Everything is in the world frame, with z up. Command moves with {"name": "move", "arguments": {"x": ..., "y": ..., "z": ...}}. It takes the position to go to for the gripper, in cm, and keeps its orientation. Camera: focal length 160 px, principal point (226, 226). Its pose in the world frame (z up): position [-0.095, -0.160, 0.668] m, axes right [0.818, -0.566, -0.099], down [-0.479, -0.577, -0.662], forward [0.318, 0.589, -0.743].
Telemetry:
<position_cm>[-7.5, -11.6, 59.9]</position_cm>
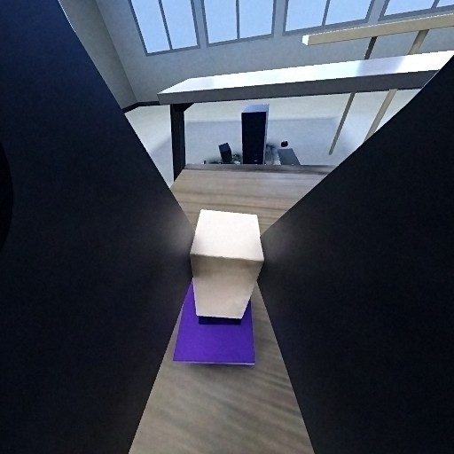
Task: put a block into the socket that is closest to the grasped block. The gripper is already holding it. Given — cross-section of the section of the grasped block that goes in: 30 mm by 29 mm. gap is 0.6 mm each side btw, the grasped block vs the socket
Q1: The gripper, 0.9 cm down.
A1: {"name": "move", "arguments": {"x": -7.5, "y": -11.6, "z": 59.0}}
